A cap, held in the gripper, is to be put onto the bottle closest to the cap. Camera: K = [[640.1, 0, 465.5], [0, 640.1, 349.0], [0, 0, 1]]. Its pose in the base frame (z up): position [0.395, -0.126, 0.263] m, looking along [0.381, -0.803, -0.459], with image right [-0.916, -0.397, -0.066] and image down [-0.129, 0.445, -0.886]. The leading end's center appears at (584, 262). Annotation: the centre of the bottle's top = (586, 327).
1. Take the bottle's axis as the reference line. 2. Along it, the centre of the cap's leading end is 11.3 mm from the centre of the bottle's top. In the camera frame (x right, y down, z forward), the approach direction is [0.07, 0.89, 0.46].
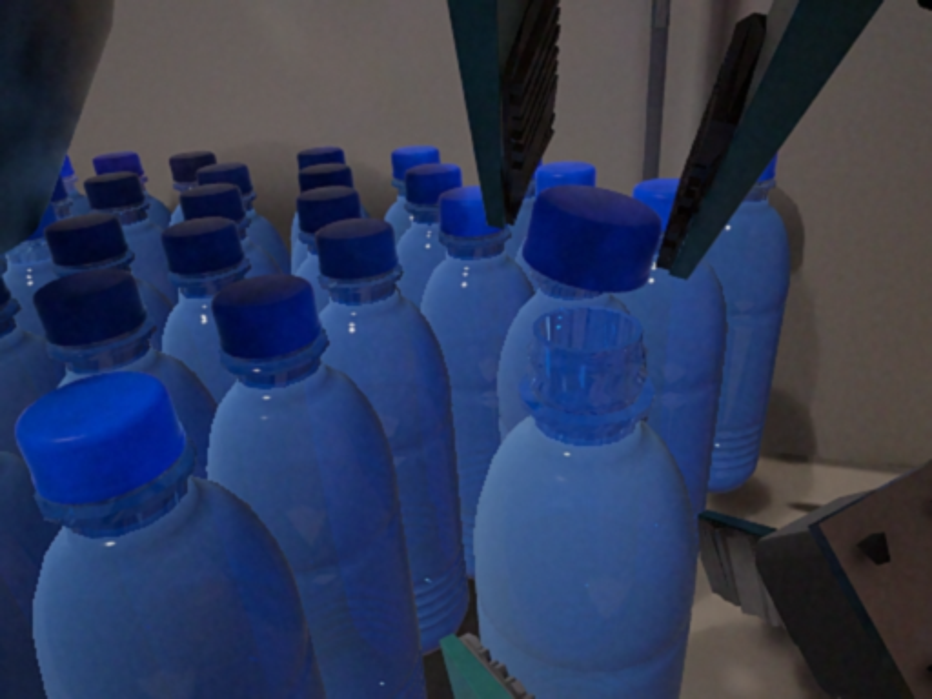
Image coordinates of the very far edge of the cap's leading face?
(585, 240)
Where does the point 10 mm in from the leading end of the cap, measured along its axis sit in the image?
(595, 221)
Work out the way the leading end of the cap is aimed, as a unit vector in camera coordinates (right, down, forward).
[-0.15, 0.84, 0.52]
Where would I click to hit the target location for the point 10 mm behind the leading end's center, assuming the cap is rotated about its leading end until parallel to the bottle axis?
(585, 220)
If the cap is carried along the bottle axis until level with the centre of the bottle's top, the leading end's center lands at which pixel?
(583, 308)
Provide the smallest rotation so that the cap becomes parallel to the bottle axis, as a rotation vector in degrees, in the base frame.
[-1, 13, 0]
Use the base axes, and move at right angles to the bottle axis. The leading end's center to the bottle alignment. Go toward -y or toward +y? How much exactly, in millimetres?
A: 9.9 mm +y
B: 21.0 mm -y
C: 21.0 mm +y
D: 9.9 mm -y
A
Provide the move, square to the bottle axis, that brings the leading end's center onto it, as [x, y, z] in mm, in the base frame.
[-3.2, 9.9, 0.0]
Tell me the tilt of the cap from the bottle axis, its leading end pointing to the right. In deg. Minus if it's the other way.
-13
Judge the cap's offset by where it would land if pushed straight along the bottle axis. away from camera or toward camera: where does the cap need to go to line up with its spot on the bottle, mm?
toward camera, 10.4 mm
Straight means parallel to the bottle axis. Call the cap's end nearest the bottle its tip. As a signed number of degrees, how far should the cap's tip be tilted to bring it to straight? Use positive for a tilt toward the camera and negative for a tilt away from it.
+2°
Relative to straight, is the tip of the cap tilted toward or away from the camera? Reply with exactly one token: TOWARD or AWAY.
AWAY
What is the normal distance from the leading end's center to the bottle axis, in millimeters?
10.4 mm
